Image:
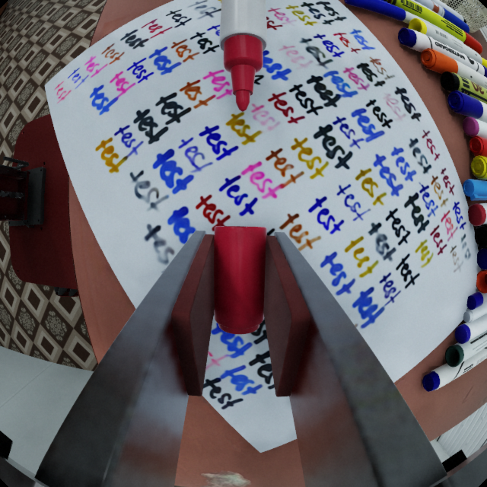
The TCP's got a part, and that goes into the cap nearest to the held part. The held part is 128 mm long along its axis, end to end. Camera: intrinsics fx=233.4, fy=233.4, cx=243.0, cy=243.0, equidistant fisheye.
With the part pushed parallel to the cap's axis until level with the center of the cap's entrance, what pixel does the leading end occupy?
(240, 226)
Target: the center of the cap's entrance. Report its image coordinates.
(240, 226)
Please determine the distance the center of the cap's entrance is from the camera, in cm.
7.3 cm
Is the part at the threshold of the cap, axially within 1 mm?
No
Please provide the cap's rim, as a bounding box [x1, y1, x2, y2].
[218, 226, 263, 227]
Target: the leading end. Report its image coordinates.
(242, 111)
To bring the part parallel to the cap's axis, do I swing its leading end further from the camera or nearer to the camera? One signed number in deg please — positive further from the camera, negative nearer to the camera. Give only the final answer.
-8
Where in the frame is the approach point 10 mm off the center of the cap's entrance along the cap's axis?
(241, 194)
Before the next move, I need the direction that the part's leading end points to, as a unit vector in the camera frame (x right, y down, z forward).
[-0.01, 0.98, 0.22]
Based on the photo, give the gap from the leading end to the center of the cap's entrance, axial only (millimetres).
36.6
